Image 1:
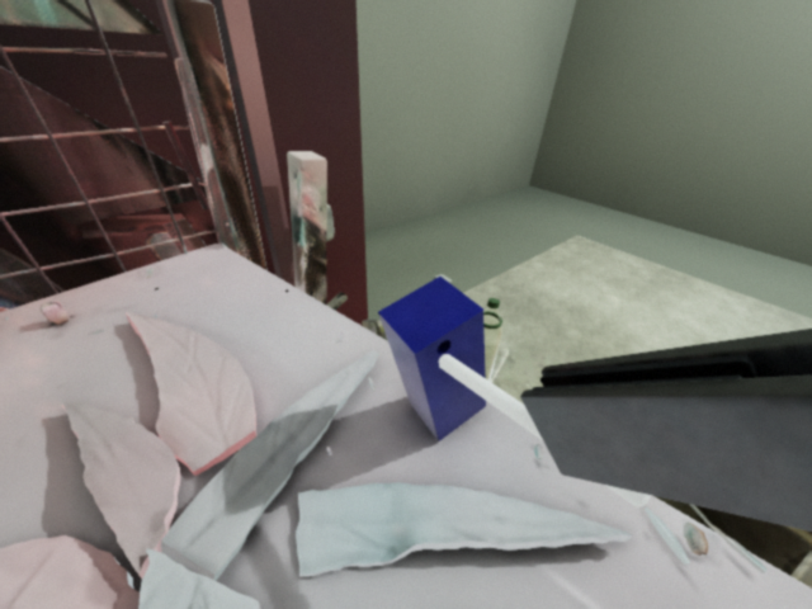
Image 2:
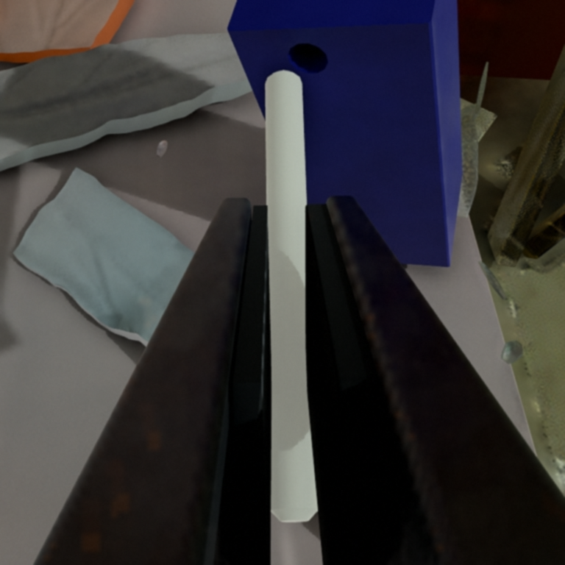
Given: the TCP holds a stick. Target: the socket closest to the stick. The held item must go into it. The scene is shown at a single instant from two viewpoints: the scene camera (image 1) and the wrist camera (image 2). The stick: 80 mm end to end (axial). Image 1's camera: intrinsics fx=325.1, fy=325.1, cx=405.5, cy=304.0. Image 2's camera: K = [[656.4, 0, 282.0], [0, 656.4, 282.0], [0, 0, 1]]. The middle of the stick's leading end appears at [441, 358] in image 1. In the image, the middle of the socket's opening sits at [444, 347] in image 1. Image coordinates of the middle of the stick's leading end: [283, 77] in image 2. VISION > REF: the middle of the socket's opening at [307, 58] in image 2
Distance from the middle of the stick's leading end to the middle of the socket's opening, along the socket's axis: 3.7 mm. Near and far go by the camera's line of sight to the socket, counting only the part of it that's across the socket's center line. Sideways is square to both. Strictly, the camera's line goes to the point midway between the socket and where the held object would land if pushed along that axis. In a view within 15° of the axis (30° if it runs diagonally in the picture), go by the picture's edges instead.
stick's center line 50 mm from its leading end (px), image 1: [551, 434]
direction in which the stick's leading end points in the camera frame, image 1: [-0.71, -0.44, 0.54]
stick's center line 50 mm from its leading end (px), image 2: [289, 322]
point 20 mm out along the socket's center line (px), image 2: [284, 143]
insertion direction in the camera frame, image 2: [0.22, -0.89, 0.40]
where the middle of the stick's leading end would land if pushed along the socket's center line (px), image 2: [287, 62]
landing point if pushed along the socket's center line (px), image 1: [436, 353]

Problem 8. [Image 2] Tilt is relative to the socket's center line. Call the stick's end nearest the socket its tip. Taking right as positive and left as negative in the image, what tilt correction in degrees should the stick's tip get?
14°

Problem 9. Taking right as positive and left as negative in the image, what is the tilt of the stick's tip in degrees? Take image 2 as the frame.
-14°

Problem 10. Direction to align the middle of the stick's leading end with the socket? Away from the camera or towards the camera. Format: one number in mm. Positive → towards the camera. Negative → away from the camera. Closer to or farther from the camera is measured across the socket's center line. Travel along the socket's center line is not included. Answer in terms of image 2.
2.7

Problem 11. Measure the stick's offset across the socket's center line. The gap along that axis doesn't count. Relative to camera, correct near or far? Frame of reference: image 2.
Near

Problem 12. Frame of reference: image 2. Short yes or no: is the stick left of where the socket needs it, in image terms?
Yes

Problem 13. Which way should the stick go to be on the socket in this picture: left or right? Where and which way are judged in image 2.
right

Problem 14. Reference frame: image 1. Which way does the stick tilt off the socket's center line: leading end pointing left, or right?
left
